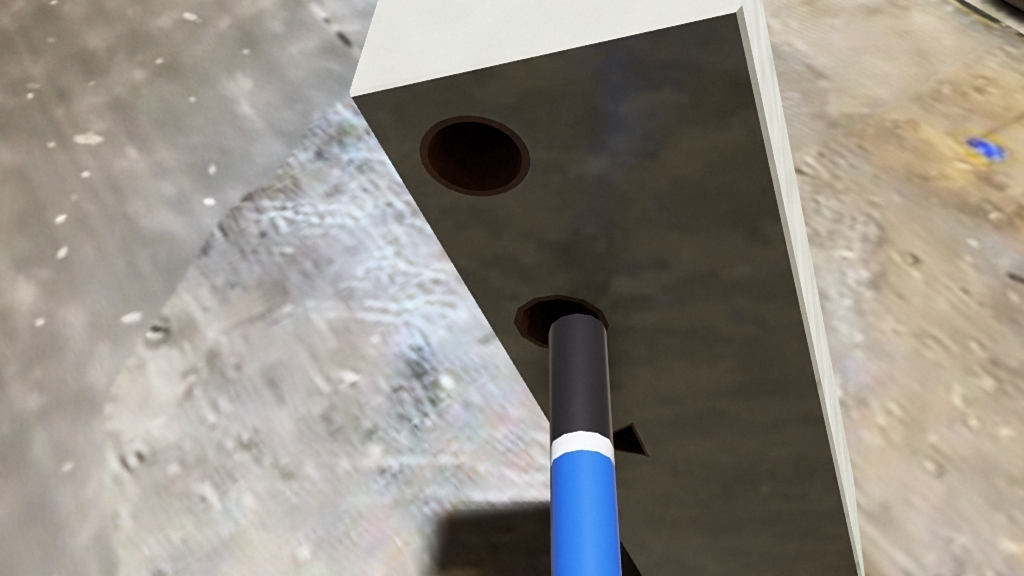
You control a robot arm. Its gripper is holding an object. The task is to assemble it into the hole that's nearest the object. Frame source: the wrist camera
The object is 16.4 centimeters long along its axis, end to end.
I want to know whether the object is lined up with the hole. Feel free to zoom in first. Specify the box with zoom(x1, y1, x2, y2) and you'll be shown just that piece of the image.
zoom(430, 220, 730, 520)
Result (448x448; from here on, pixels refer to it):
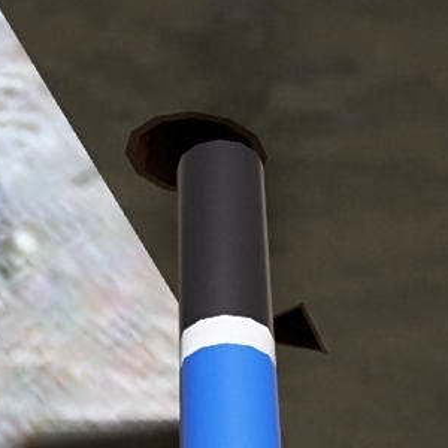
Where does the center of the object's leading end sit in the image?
(219, 155)
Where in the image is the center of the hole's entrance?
(195, 155)
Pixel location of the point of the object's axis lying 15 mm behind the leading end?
(224, 292)
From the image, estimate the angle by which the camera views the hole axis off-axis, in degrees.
54
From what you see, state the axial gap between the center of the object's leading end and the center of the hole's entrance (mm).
3
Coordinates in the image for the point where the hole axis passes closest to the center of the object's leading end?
(193, 180)
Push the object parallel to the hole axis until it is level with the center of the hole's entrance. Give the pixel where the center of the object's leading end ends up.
(221, 130)
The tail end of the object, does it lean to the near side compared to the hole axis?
yes
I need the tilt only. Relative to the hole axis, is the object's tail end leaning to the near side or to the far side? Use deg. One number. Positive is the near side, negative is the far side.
6
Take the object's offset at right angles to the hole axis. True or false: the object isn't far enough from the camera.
True
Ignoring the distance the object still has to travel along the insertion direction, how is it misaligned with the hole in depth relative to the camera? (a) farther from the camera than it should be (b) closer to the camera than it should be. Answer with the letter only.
b
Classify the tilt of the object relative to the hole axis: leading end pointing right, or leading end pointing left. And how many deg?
5 degrees left
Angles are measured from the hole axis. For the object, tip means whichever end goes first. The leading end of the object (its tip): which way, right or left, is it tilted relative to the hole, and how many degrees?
Left, 5°
